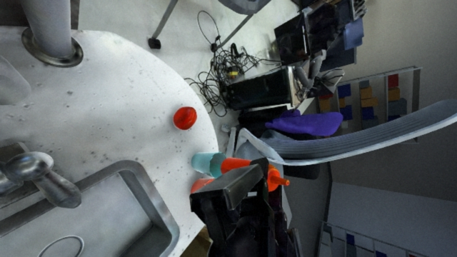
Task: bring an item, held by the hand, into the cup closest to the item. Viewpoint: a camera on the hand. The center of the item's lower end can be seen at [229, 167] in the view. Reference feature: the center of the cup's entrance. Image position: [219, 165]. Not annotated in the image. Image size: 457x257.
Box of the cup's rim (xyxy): [209, 152, 227, 178]
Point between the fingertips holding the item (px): [267, 171]
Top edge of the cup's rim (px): [221, 152]
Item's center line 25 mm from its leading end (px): [237, 170]
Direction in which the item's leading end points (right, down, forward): [-0.51, 0.02, 0.86]
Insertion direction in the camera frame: [-0.73, 0.06, 0.68]
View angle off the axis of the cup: 44°
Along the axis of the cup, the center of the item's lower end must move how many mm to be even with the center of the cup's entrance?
Unclear at this size: roughly 2 to 29 mm. A closer look would settle it.
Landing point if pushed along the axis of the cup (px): [219, 165]
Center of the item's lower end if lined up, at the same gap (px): [229, 167]
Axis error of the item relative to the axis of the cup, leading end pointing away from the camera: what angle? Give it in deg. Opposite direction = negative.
15
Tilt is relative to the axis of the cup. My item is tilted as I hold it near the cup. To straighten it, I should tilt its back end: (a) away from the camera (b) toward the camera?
a
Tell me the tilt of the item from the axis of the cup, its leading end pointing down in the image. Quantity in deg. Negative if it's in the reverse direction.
-7
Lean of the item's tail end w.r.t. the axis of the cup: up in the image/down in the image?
Down
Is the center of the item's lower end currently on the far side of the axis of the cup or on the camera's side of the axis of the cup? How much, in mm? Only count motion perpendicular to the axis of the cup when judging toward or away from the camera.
Can't tell exactly from this view: probably between 3 mm to the camera's side and 8 mm to the far side. A closer look or another angle would help.
